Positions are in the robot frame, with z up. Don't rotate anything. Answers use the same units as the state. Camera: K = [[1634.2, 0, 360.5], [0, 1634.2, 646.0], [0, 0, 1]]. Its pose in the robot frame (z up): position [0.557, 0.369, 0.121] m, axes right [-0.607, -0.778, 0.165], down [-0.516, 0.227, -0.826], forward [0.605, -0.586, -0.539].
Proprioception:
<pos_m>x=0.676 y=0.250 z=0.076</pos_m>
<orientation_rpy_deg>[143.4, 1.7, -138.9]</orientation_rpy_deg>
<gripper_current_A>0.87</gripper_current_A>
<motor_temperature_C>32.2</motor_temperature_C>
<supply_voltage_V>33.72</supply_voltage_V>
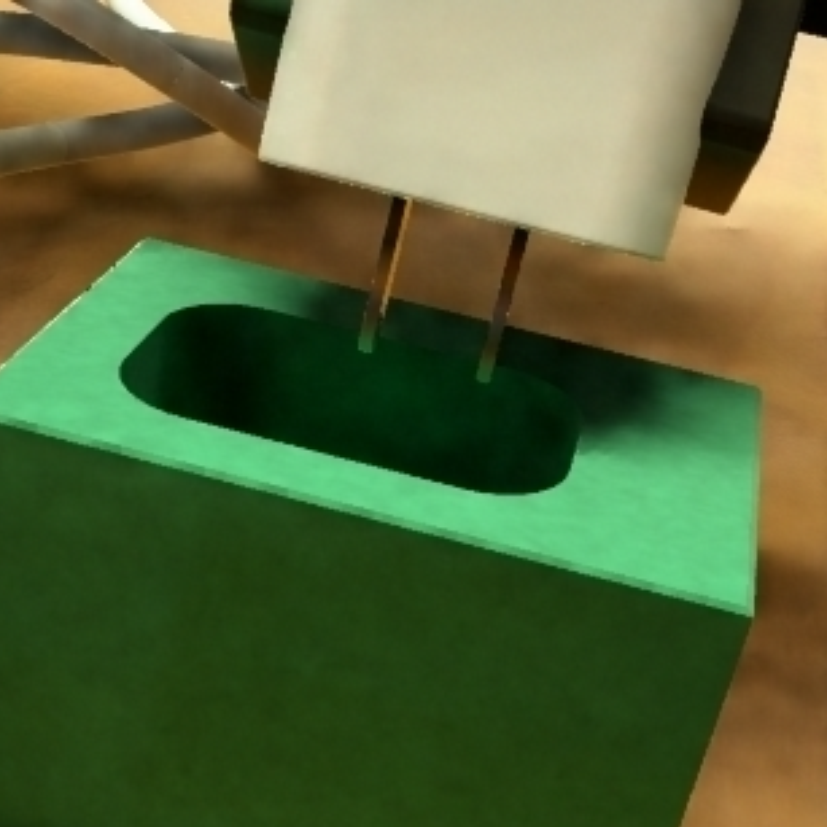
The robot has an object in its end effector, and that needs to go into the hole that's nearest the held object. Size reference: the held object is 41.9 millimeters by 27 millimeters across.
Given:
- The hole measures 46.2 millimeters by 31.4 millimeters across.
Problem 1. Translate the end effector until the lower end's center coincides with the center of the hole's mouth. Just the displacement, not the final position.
x=0.000 y=0.009 z=-0.002
